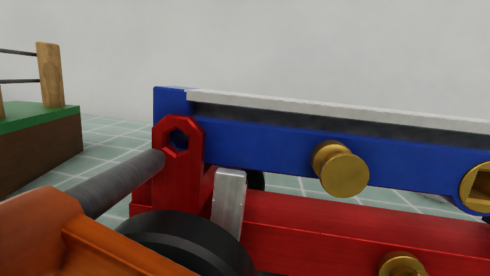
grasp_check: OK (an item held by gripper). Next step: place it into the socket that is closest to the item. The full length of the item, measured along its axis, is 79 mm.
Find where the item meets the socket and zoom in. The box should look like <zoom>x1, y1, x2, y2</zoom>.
<zoom>80, 110, 210, 240</zoom>
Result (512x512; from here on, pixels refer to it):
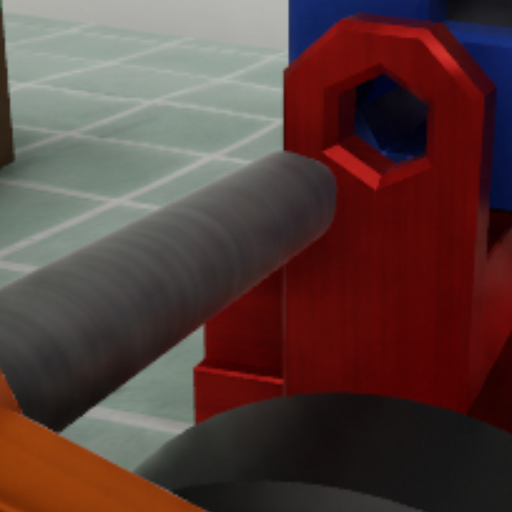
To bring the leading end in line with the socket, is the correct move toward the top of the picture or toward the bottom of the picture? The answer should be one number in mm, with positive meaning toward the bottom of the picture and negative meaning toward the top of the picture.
-3.4
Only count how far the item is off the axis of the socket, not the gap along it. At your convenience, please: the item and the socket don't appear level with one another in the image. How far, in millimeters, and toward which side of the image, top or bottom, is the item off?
Toward the bottom, 3.4 mm
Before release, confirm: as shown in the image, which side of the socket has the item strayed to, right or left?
Left
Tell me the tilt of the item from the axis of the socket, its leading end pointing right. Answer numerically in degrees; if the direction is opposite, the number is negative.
1
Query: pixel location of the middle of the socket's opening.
(378, 127)
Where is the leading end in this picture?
(312, 184)
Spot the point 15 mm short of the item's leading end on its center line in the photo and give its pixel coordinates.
(207, 249)
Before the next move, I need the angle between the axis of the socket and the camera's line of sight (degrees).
27
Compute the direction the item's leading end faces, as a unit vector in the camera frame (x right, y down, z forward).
[0.11, -0.22, 0.97]
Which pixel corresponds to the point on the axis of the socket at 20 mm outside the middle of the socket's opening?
(261, 202)
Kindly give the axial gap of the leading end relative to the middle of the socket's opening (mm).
6.2
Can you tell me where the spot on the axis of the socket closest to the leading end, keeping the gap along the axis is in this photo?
(348, 146)
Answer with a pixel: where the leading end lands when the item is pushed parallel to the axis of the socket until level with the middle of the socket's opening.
(344, 162)
